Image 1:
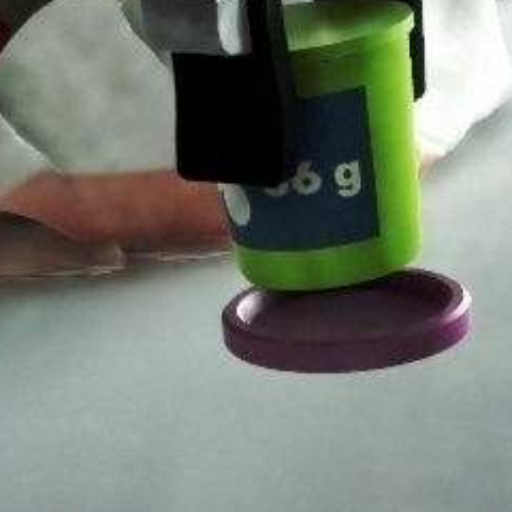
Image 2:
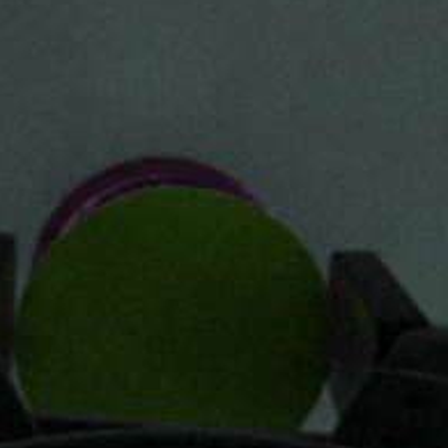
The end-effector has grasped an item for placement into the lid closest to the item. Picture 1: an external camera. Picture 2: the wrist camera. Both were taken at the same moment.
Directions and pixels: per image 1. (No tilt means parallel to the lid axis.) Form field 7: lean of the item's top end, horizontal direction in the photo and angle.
Left, 4°
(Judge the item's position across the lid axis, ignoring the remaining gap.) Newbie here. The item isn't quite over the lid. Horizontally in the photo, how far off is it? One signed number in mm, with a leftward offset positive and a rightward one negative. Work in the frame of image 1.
+2.2 mm
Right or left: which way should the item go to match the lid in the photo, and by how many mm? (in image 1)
Right, 2.2 mm
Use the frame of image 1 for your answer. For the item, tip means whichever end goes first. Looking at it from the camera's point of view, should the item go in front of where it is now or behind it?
front
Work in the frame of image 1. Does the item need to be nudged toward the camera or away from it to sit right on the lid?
Toward it
